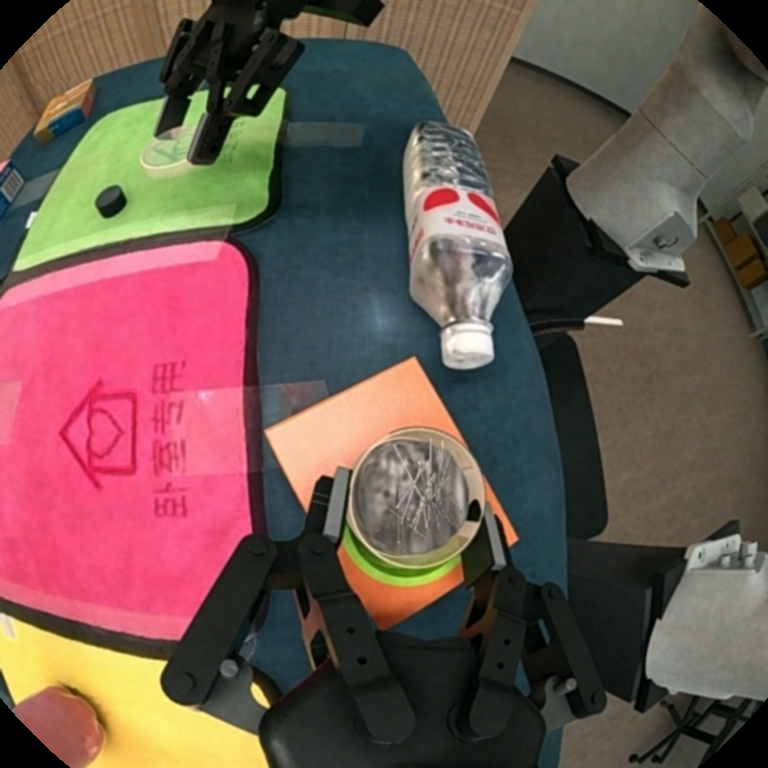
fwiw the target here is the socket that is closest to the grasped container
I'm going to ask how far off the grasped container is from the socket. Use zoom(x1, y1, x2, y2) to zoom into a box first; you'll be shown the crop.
zoom(300, 400, 590, 690)
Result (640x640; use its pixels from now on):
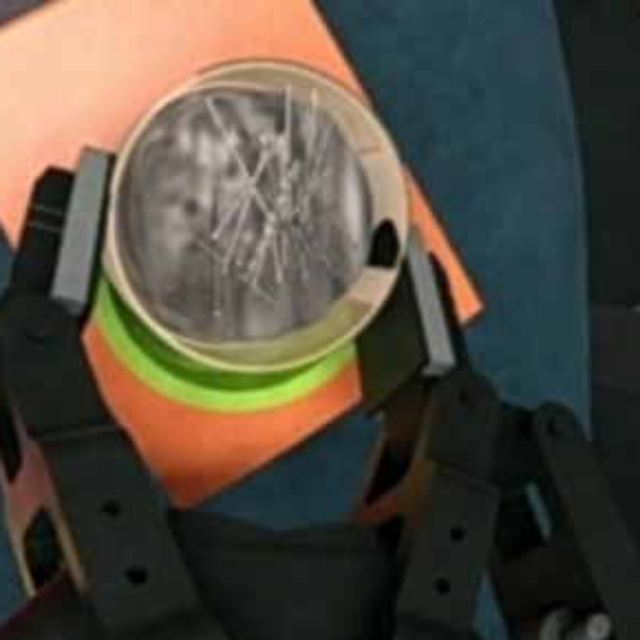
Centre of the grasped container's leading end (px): (231, 215)
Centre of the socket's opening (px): (246, 259)
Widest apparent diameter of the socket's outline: 273 px
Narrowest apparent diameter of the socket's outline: 263 px
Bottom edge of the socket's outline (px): (246, 391)
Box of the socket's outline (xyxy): [106, 122, 374, 391]
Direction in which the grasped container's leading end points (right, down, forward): [-0.21, 0.30, 0.93]
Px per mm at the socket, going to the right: 4.4
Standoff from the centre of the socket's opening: 5 mm
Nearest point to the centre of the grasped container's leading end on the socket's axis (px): (252, 261)
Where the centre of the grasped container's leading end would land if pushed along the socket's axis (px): (226, 214)
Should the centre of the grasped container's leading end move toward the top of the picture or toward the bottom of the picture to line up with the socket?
Down
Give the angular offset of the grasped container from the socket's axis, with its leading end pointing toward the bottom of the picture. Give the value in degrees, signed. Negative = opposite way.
1
